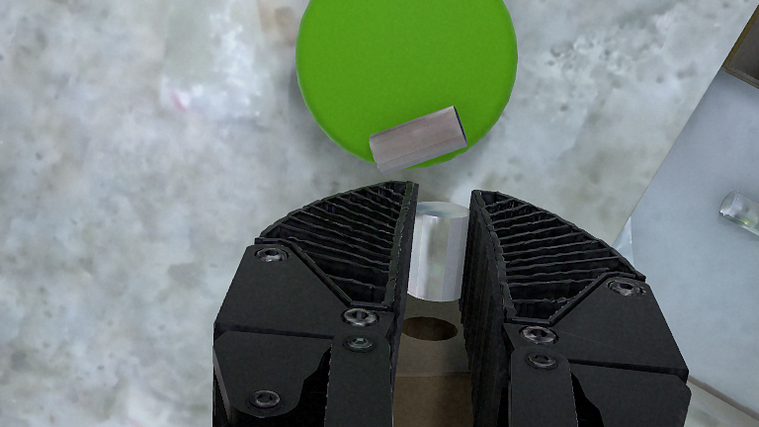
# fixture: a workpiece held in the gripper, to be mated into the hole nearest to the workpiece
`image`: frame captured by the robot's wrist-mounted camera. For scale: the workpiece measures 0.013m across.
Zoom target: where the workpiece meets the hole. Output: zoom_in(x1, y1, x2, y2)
zoom_in(320, 160, 530, 370)
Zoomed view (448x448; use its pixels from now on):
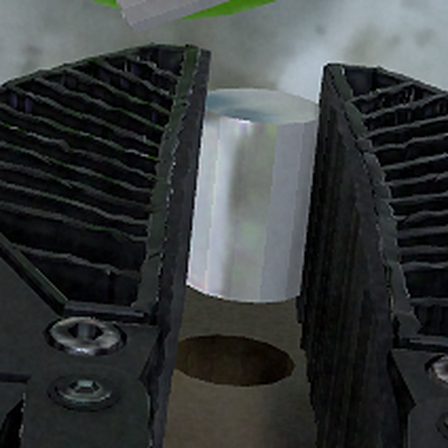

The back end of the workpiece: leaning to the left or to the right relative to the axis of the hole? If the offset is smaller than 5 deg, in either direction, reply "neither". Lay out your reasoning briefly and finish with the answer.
Leading end at [243, 282]
10 mm back along its center line: [252, 190]
If it were straight, that would be at [251, 190]
The difference has a component of 0.9 px to the right
At about 9.92 px/mm, that's 0.9 / 9.92 = 0.1 mm
Its back end leans asin(0.1 / 10) = 1° that way, so its leading end points to the left
Answer: neither

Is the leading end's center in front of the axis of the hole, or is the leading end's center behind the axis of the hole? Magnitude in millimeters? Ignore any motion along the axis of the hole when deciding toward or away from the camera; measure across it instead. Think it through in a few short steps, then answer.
Leading end at [243, 282], hole at [230, 359]
Gap along the axis ≈ 9.6 mm
Pushed straight in, it lands at [235, 369]
Its miss has a component of 8.8 px toward the viewer
Scale that way ≈ 3.77 px/mm
Offset = 8.8 / 3.77 = 2.3 mm
Answer: 2.3 mm in front

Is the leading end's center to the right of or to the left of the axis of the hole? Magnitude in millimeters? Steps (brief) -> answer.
Leading end at [243, 282], hole at [230, 359]
Gap along the axis ≈ 9.6 mm
Pushed straight in, it lands at [235, 369]
Its miss has a component of 5.4 px to the right
Scale that way ≈ 9.59 px/mm
Offset = 5.4 / 9.59 = 0.6 mm
Answer: 0.6 mm right

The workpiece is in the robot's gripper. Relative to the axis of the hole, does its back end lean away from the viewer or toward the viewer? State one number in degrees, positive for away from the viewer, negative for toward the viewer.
0
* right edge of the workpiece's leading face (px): [306, 289]
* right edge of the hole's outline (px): [295, 366]
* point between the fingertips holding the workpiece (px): [253, 174]
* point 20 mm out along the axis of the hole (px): [247, 178]
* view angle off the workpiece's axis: 70 deg
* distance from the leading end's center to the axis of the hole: 2.4 mm
